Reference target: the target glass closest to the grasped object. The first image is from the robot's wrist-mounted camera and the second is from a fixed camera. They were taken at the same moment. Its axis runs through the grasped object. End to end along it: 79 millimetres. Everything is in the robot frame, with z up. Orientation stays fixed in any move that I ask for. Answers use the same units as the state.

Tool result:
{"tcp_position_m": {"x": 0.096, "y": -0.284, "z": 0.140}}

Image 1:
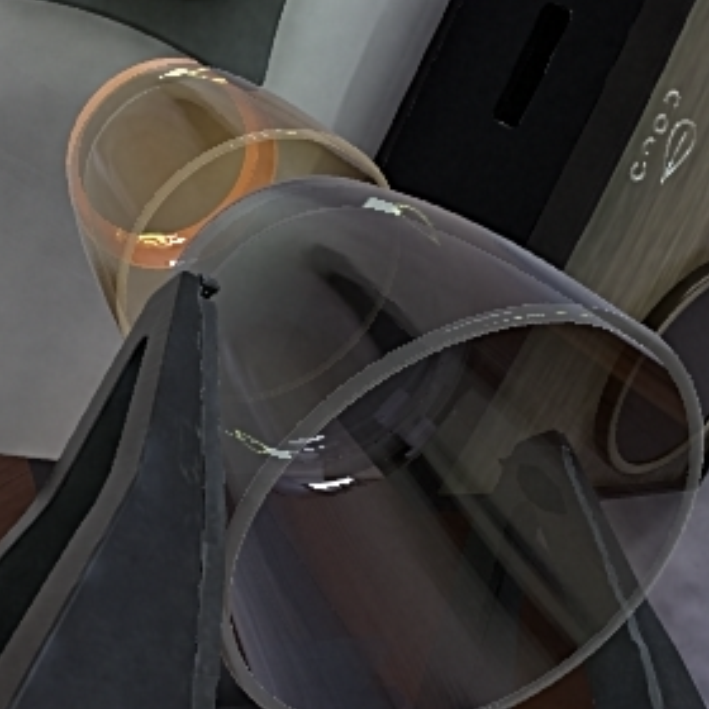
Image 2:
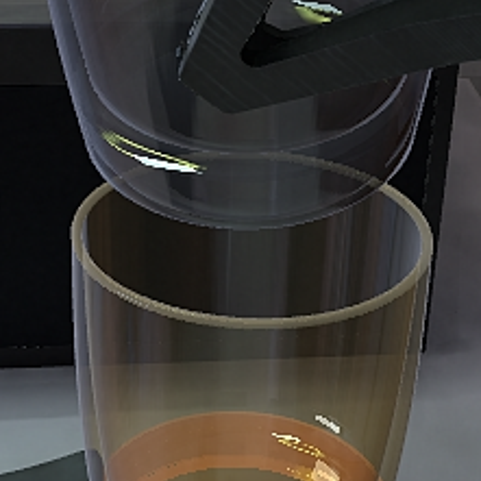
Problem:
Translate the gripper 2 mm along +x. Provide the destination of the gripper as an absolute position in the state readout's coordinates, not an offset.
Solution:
{"x": 0.098, "y": -0.284, "z": 0.140}
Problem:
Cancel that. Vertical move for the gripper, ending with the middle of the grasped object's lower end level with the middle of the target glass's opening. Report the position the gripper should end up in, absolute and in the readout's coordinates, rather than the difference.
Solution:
{"x": 0.096, "y": -0.284, "z": 0.117}
